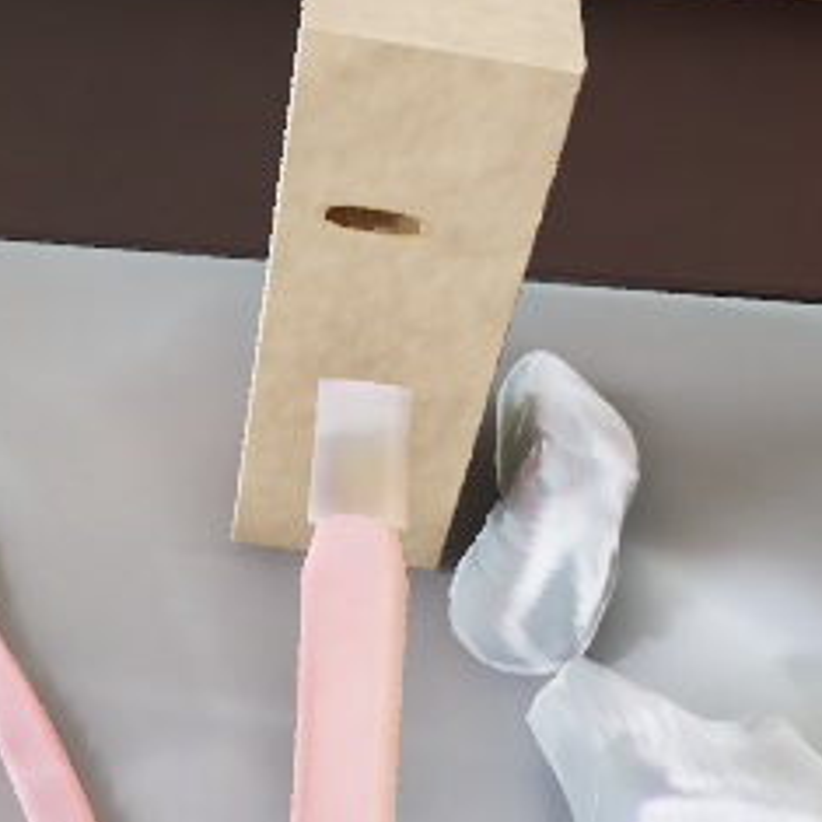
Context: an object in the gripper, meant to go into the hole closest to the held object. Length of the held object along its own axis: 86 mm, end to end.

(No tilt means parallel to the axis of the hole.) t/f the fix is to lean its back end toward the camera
true
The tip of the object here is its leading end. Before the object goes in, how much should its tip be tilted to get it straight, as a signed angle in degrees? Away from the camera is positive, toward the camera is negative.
+15°
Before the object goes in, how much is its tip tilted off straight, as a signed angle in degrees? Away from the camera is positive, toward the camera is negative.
-15°
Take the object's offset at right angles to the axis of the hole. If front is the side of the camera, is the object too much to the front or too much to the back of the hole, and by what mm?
Too much to the back, 3.1 mm.
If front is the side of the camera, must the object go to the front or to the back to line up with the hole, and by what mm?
To the front, 3.1 mm.
